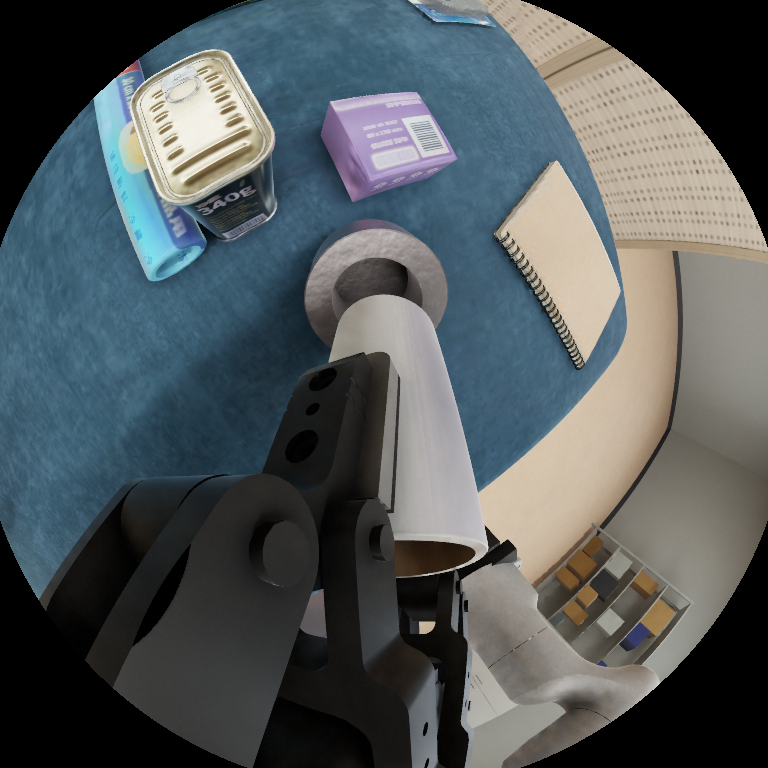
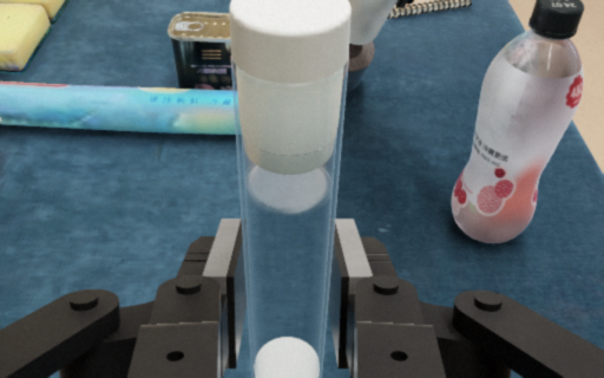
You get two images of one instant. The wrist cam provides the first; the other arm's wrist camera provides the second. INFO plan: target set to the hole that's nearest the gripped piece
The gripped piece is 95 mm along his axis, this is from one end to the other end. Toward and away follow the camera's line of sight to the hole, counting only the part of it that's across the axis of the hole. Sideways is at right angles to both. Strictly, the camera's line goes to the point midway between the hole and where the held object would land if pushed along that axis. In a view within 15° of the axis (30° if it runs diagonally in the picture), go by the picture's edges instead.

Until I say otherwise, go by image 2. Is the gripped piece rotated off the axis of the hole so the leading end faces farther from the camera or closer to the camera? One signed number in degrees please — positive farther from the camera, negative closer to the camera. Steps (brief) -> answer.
If it were straight, the gripped piece would be seen about 47° from end-on
It's seen about 39° from end-on
Its back end leans 47 - 39 = 8° closer to the camera, so its leading end points farther from the camera
Answer: +8

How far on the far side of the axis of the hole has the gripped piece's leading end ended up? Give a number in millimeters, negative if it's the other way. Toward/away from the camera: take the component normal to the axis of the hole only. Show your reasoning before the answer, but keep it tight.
Image 2: leading end at (356,26), hole at (341,41)
Image 1: leading end at (386,341), hole at (378,301)
Let g be the gap along the axis, d the offset away from image 2's camera, and s the offset to the right in image 2
s ≈ 7.1 mm
In image 2 it looks 20.8 mm out along the axis: 0.71 g + 0.71 d - 0.01 s = 20.8
In image 1 it looks -1.4 mm across the axis (right is positive): 0.99 d - 0.17 s = -1.4
Solving: g = 29.6 mm, d = -0.2 mm
Answer: -0.2

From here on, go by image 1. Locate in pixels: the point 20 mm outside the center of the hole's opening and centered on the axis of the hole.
(383,318)

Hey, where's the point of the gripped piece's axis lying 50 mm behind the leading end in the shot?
(388,423)

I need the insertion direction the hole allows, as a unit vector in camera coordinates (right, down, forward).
[-0.13, -0.64, 0.76]

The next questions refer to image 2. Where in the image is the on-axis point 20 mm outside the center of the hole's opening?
(347,29)

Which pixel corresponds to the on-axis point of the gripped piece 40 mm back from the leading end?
(368,3)

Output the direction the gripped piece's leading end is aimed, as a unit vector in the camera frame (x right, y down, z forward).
[-0.23, 0.33, 0.92]

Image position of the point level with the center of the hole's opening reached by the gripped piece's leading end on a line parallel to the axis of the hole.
(346,44)

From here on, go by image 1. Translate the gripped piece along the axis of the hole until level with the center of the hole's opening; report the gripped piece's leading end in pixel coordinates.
(378,313)

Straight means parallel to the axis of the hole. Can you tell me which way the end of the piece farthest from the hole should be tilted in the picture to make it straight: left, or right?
Right

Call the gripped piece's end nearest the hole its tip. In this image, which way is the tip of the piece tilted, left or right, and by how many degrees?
Right, 7 degrees
